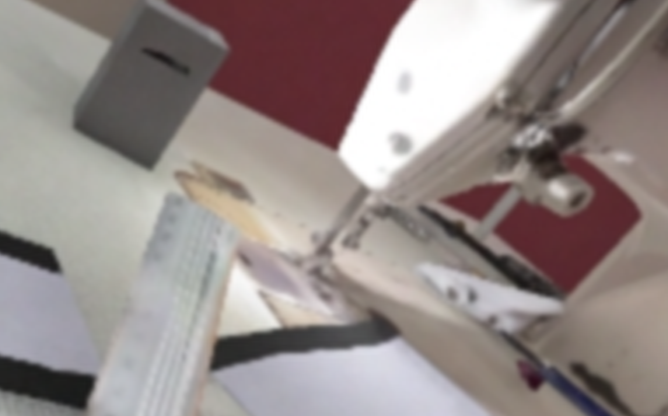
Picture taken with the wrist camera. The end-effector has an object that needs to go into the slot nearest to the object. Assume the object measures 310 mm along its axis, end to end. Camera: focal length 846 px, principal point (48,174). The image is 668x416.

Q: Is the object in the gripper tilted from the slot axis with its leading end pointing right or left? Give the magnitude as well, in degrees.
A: 16° right
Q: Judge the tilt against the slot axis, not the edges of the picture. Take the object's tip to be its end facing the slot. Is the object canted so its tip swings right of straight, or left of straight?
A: Right
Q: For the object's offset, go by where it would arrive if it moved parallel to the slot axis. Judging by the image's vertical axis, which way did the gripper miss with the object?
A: Down
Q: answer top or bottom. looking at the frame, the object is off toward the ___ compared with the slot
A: bottom
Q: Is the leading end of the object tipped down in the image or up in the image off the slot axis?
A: Up
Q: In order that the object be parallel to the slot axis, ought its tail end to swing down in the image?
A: No
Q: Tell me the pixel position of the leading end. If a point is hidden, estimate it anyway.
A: (205,209)
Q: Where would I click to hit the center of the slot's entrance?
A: (165,59)
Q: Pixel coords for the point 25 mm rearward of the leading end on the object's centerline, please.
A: (191,254)
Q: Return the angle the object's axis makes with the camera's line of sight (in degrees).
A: 38
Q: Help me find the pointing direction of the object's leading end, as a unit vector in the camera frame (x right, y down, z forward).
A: [0.32, -0.55, 0.77]
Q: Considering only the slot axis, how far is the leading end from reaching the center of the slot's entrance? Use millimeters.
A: Unclear from nearly end-on: about 159 to 209 mm. A side view would settle it.
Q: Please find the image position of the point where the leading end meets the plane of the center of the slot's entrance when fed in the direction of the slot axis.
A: (163,65)
